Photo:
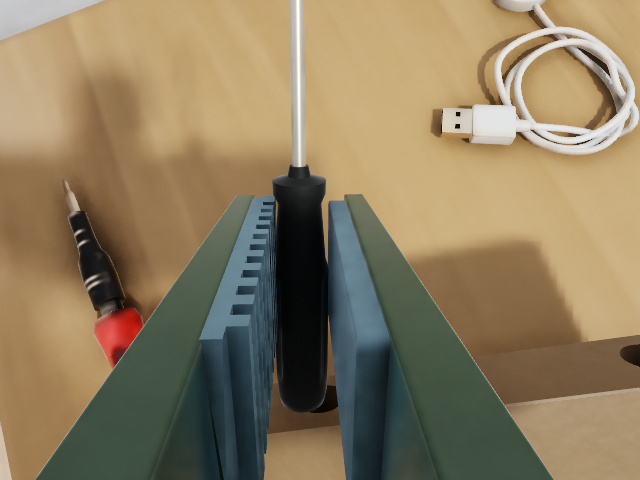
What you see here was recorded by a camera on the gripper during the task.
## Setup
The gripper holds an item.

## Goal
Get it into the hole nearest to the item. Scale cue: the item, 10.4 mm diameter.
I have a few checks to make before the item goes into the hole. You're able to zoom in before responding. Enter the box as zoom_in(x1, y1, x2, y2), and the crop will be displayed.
zoom_in(140, 110, 510, 480)
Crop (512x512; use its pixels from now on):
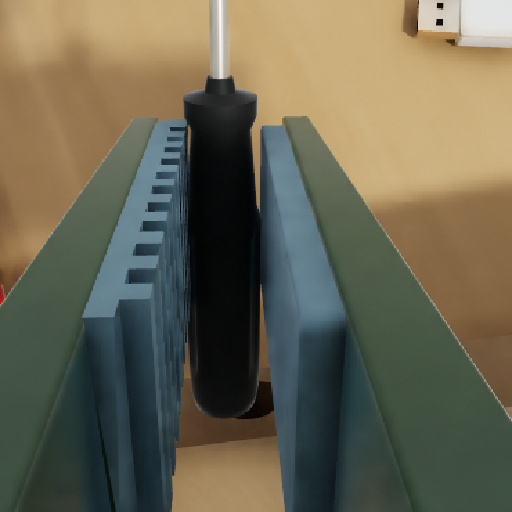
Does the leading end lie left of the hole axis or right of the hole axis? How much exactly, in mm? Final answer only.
left, 4.4 mm
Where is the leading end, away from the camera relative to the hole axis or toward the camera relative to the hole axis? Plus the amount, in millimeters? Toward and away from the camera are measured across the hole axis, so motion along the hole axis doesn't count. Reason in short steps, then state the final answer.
Leading end at (225, 401), hole at (252, 399)
Gap along the axis ≈ 7.3 mm
Pushed straight in, it lands at (233, 443)
Its miss has a component of 38.4 px toward the camera
Scale that way ≈ 3.66 px/mm
Offset = 38.4 / 3.66 = 10.5 mm
So: toward, 10.5 mm
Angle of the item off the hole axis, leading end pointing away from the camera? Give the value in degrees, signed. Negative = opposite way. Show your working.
If it were straight, the item would be seen about 58° from end-on
It's seen about 48° from end-on
Its back end leans 58 - 48 = 10° toward the camera, so its leading end points away from the camera
So: 10
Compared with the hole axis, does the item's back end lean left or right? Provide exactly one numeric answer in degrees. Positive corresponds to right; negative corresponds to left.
8
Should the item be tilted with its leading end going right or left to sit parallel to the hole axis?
right
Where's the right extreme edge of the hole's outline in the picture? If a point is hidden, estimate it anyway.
(283, 392)
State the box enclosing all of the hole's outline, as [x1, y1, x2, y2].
[220, 381, 283, 419]
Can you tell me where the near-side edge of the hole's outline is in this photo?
(256, 418)
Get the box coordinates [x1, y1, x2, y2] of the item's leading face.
[194, 380, 255, 424]
